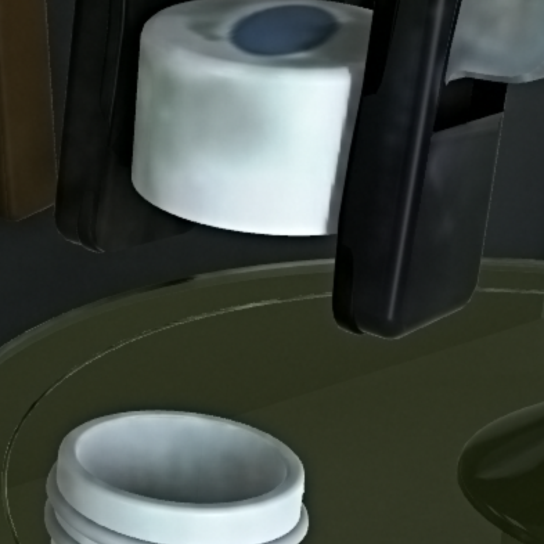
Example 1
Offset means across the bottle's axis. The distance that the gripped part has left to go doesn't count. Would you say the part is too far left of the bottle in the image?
No
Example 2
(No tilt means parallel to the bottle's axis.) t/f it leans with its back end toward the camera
true
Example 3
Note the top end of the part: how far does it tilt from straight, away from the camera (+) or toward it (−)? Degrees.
-4°
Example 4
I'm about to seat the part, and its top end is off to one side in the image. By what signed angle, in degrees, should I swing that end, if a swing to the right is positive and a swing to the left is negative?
2°
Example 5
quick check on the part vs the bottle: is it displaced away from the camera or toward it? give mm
away from the camera, 10.4 mm
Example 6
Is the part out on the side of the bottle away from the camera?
Yes
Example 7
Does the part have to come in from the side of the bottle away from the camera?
Yes
